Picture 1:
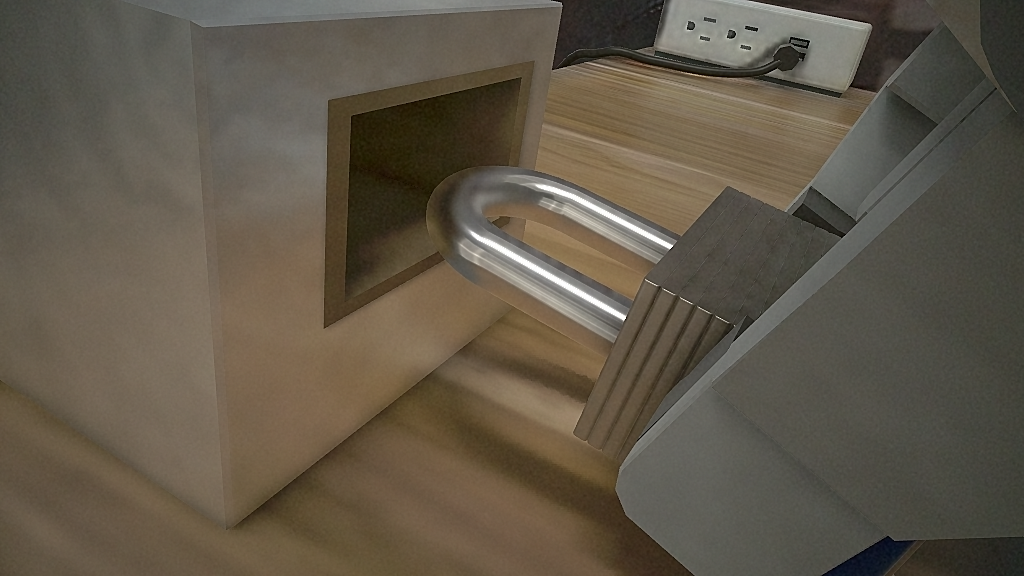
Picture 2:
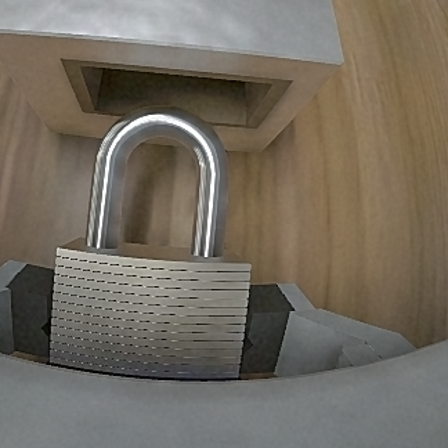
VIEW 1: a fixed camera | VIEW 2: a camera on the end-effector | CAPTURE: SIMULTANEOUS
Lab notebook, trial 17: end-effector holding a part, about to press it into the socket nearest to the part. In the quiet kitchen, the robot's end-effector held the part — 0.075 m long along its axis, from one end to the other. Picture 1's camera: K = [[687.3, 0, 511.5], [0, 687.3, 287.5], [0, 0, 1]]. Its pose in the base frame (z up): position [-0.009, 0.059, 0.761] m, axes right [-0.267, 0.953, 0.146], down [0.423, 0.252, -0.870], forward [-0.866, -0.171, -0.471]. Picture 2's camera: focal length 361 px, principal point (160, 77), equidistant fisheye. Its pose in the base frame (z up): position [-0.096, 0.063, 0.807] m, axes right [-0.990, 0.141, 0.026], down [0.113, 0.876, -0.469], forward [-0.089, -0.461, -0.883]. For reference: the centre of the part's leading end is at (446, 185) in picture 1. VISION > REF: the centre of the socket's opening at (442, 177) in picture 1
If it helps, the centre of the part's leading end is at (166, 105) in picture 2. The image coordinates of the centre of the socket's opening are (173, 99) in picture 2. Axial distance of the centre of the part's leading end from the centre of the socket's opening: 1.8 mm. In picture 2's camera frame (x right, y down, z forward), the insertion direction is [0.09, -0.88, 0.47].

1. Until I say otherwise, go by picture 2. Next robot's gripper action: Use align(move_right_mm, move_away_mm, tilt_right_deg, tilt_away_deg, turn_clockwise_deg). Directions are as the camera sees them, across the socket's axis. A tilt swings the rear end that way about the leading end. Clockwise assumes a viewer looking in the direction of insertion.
align(1.6, -0.3, -1, -9, 0)

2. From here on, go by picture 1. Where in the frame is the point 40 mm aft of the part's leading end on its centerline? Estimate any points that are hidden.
(682, 308)

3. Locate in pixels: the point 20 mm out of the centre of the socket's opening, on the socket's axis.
(556, 216)

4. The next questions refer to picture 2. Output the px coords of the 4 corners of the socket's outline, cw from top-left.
(79, 65), (273, 83), (245, 125), (94, 110)

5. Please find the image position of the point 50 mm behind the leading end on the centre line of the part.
(149, 304)

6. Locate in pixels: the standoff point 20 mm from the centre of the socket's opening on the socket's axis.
(166, 176)

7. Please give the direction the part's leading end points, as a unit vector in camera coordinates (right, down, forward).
[0.08, -0.94, 0.33]

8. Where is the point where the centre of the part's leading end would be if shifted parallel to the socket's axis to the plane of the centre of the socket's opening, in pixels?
(167, 99)

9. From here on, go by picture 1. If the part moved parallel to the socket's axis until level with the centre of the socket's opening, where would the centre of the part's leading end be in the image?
(436, 182)

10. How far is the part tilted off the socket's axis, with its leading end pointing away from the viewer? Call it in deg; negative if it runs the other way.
-4

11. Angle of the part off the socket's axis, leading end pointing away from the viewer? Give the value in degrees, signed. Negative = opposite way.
-4
